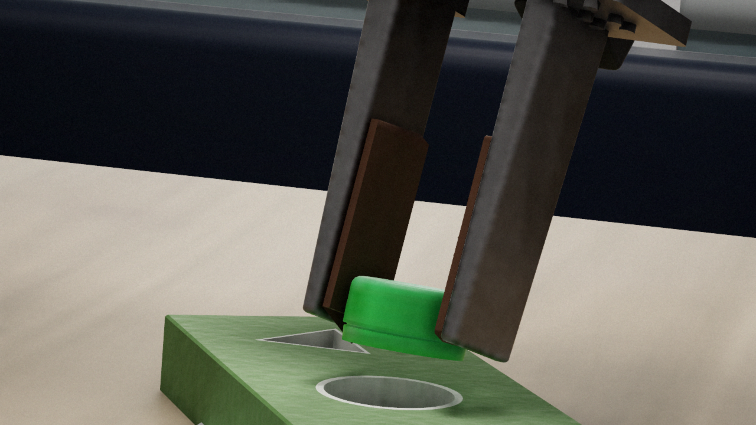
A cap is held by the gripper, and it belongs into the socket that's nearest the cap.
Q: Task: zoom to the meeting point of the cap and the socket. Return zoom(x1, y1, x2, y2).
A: zoom(260, 155, 530, 425)
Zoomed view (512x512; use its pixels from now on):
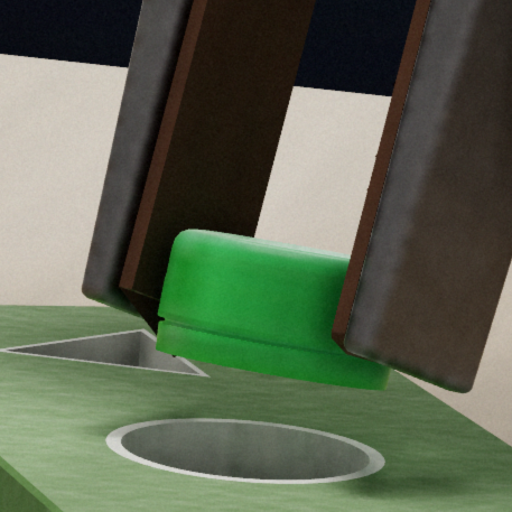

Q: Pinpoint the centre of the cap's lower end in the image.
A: (270, 369)

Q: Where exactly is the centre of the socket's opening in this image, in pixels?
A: (245, 450)

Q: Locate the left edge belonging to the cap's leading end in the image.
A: (154, 348)

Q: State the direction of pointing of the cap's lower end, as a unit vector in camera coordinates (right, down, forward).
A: [-0.17, 0.98, 0.00]

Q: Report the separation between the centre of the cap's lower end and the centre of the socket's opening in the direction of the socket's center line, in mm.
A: 9.8 mm

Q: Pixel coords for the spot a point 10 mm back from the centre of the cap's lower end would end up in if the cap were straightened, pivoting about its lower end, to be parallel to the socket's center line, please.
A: (277, 290)

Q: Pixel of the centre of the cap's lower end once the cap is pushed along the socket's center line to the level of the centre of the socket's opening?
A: (264, 446)

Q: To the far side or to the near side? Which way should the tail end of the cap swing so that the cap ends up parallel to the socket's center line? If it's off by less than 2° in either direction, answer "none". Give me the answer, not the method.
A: near side

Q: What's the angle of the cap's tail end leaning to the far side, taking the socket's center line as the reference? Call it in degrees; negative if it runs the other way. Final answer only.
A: 9.1

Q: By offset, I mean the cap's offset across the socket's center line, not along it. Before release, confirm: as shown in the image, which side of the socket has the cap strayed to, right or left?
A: Right

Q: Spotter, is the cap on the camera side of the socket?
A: No

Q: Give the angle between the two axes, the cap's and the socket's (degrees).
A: 10.6°
